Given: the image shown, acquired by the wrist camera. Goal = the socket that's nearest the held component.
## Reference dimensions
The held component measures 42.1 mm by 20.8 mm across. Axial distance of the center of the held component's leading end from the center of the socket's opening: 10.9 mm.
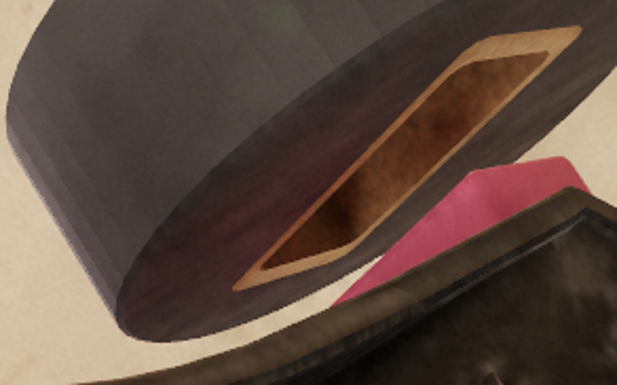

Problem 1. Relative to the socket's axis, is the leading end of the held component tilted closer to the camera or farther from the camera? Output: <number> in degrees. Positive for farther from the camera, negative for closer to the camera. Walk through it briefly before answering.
If it were straight, the held component would be seen about 79° from end-on
It's seen about 75° from end-on
Its tail end leans 79 - 75 = 4° closer to the camera, so its leading end points farther from the camera
Final answer: 4
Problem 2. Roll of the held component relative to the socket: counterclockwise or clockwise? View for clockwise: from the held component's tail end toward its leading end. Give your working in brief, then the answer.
Across its leading end, its midline runs from [326, 337] to [521, 157]
Matched to the socket, that would run from [320, 338] to [527, 156]
So it's rolled about 3° counterclockwise
Final answer: Counterclockwise
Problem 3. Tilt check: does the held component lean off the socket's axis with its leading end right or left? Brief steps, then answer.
Leading end at [415, 255]
10 mm back along its center line: [455, 322]
If it were straight, that would be at [459, 320]
The difference has a component of 4.2 px left
At about 8.12 px/mm, that's 4.2 / 8.12 = 0.5 mm
Its tail end leans asin(0.5 / 10) = 3° that way, so its leading end points right
Final answer: Right
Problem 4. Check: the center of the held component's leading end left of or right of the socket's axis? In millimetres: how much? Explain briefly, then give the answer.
Leading end at [415, 255], socket at [399, 165]
Gap along the axis ≈ 10.9 mm
Pushed straight in, it lands at [368, 185]
Its miss has a component of 36.5 px left
Scale that way ≈ 7.92 px/mm
Offset = 36.5 / 7.92 = 4.6 mm
Final answer: Left, 4.6 mm
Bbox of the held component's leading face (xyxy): [273, 148, 571, 352]
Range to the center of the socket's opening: 16.5 cm
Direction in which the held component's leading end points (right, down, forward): [-0.47, -0.84, 0.25]
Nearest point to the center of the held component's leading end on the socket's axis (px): [446, 235]
